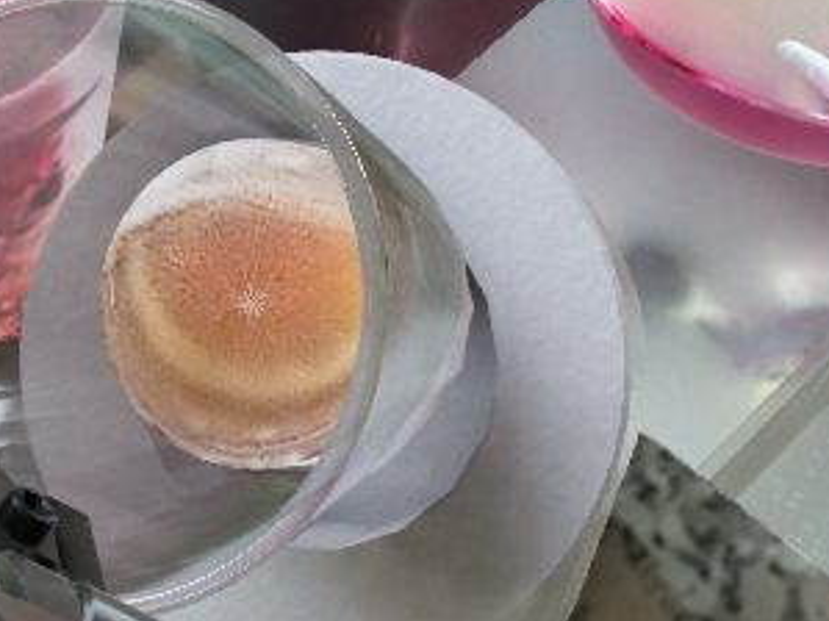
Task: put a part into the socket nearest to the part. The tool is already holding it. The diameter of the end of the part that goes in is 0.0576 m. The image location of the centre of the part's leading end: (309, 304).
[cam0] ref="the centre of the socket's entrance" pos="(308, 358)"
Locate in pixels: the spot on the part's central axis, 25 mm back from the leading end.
(261, 302)

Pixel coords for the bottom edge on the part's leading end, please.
(311, 472)

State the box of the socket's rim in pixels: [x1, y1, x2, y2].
[133, 174, 495, 548]

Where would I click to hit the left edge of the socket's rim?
(130, 358)

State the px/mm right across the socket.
6.2

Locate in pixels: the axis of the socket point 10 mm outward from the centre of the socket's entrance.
(293, 359)

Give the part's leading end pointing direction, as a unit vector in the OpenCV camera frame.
[0.34, 0.11, 0.93]

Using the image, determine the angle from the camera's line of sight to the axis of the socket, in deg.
13

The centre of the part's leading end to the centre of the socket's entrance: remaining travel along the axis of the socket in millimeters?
Hard to tell when looking along the axis: about 6 to 35 mm. A side view would settle it.

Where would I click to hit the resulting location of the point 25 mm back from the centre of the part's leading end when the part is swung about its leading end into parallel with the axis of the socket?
(268, 300)

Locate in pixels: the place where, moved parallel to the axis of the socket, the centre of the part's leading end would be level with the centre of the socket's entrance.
(327, 306)

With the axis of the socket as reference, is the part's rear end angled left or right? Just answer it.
Left

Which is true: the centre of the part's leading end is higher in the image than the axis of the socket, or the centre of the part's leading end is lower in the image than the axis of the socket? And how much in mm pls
8.2 mm higher

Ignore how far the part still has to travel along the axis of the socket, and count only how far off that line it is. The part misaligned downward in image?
No

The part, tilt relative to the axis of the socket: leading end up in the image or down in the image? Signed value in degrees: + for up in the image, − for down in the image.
1

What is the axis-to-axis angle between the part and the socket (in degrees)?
2
